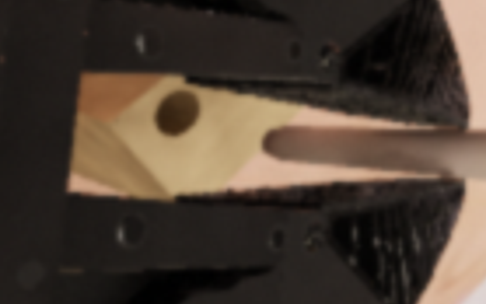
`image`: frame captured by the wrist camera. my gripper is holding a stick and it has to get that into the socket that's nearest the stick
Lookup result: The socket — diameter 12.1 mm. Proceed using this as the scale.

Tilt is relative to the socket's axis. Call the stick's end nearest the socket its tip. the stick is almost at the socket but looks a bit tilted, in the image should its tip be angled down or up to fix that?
its tip should be angled up.
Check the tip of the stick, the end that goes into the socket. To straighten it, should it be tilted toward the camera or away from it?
Away from it
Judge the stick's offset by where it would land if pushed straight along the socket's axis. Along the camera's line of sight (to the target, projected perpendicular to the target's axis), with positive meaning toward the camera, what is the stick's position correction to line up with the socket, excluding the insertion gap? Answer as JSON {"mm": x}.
{"mm": 2.4}
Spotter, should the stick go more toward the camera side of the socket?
Yes
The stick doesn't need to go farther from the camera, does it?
No, it doesn't.
